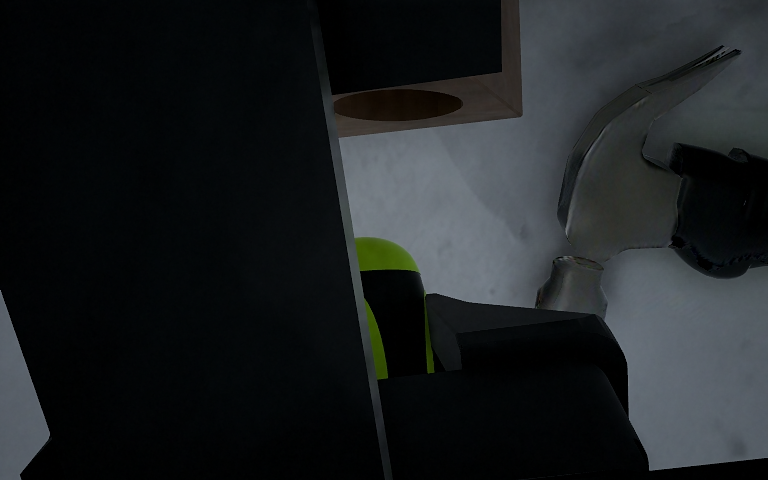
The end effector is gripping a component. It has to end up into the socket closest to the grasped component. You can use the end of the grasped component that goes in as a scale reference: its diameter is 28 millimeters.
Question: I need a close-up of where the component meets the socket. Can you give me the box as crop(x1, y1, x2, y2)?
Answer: crop(90, 20, 500, 430)
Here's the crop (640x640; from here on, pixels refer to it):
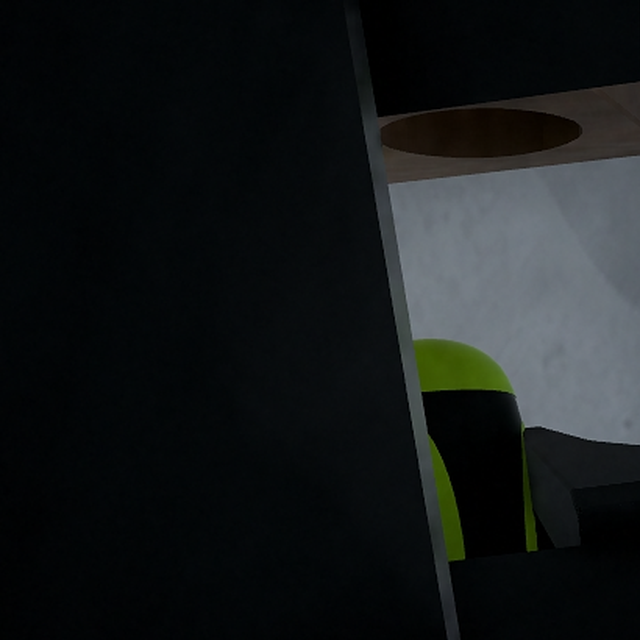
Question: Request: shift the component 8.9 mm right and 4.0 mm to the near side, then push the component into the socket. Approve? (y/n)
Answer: No. Swing the component's rear end 4° left and 8° to the far side, pivoting on its leading end. Then make that move, and push it straight in.
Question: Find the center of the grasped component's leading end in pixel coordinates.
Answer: (419, 340)
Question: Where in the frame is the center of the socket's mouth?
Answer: (478, 135)
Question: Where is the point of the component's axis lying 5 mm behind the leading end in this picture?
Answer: (423, 375)
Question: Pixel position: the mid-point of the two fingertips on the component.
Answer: (436, 490)
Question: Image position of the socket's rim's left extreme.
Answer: (374, 137)
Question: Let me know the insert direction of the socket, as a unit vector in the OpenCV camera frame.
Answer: [-0.02, -1.00, 0.07]
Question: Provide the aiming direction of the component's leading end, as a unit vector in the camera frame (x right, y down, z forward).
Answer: [-0.10, -0.98, 0.20]
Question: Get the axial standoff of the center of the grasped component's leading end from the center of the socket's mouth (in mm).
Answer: 28.7
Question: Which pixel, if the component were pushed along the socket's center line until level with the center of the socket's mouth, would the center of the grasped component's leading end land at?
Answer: (416, 142)
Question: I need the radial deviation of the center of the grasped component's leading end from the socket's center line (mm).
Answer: 9.7
